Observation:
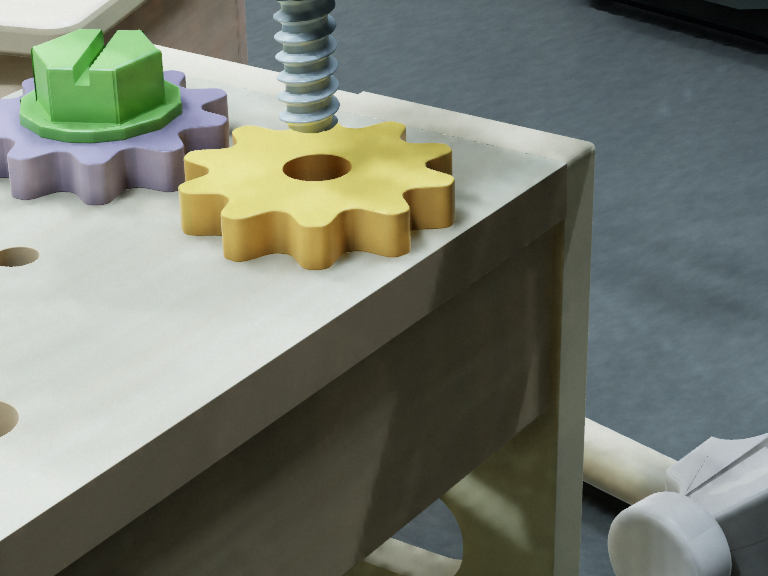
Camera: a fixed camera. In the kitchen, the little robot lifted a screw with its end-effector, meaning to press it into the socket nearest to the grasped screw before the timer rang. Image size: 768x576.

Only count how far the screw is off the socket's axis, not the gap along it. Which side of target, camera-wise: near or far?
Near.
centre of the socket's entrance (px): x=317, y=167
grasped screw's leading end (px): x=309, y=123
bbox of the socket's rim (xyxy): [282, 153, 351, 180]
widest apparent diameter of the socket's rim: 69 px
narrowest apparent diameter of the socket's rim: 27 px
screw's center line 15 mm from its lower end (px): x=305, y=49
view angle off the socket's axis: 67 deg
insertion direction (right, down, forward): [0.03, 0.90, 0.44]
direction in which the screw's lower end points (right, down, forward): [0.03, 0.89, 0.45]
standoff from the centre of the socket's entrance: 10 mm
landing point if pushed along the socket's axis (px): x=311, y=170
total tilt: 1 deg
